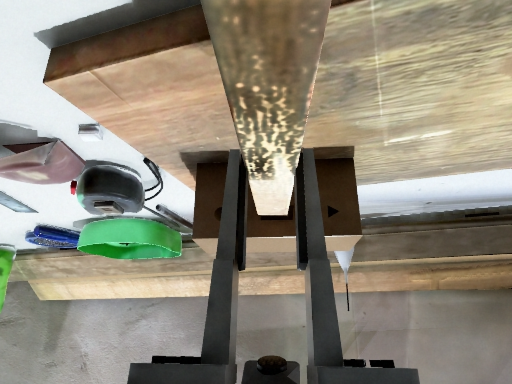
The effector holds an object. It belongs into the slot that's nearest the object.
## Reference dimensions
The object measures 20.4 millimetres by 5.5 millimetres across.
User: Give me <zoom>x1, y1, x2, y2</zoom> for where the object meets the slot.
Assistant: <zoom>240, 150, 340, 250</zoom>
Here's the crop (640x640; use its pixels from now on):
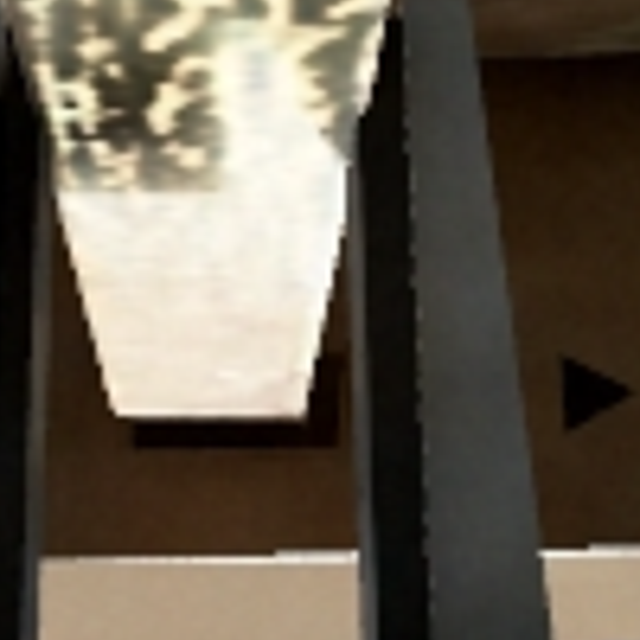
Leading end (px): (208, 391)
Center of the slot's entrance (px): (230, 401)
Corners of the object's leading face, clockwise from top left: (113, 366), (303, 366), (303, 416), (113, 416)
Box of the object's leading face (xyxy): [113, 366, 303, 416]
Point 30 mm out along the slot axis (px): (223, 308)
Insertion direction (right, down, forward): [0.08, 0.36, 0.93]
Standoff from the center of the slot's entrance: 4 mm
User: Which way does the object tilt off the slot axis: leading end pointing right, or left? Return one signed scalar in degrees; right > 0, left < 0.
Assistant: -1
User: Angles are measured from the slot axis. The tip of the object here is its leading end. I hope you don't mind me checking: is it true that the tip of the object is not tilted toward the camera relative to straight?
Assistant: Yes
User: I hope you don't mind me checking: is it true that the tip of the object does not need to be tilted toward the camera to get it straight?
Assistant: No
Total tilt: 7 deg
